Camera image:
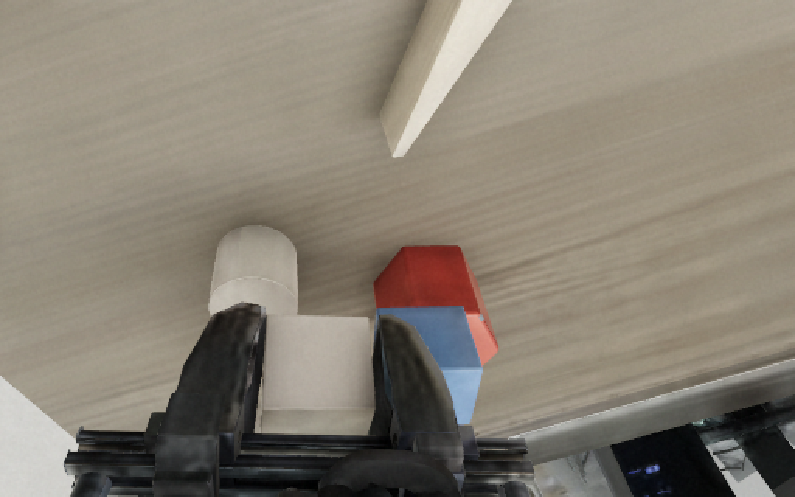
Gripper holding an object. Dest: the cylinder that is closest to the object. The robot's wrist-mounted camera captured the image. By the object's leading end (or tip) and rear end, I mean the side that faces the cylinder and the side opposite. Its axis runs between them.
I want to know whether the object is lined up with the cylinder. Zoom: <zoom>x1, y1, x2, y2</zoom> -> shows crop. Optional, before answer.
<zoom>110, 217, 390, 497</zoom>
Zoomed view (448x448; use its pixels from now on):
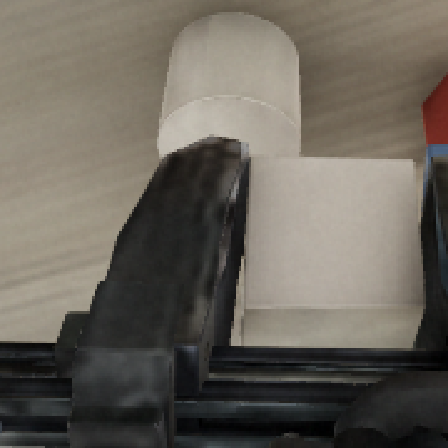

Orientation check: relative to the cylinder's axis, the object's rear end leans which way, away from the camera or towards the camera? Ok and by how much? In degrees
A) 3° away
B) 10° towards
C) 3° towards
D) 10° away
D

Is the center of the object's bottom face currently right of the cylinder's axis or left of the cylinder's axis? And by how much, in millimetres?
18.5 mm right

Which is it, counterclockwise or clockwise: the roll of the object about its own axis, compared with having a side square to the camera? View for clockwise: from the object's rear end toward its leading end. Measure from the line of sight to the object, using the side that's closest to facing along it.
clockwise

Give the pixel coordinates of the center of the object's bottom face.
(319, 250)

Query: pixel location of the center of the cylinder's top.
(230, 147)

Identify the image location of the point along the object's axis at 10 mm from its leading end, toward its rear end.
(319, 296)

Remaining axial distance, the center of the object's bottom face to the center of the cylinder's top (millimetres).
28.2 mm

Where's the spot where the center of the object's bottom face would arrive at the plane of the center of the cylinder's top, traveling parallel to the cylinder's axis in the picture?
(316, 151)

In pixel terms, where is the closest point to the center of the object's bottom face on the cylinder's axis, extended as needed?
(222, 248)

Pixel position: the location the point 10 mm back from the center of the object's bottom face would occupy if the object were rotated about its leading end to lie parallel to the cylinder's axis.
(320, 291)

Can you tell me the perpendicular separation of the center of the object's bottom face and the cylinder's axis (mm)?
18.5
